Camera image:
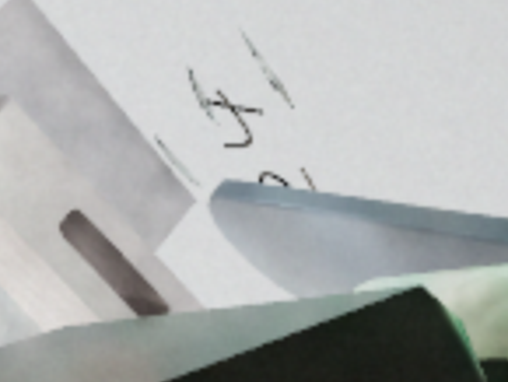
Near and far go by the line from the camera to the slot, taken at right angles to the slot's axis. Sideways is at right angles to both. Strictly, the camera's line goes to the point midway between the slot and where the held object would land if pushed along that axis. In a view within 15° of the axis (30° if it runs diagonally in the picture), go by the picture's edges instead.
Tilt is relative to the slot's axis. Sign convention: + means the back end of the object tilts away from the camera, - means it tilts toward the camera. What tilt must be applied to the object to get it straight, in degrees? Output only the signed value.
-6

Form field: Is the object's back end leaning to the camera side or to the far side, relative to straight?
The back end leans 6° to the far side.

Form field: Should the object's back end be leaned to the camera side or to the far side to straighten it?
The back end should be leaned 6° to the camera side.

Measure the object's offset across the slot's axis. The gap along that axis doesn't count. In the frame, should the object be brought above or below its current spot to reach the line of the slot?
Below

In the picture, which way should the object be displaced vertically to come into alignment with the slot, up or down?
Down

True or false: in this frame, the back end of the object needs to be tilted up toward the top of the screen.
False
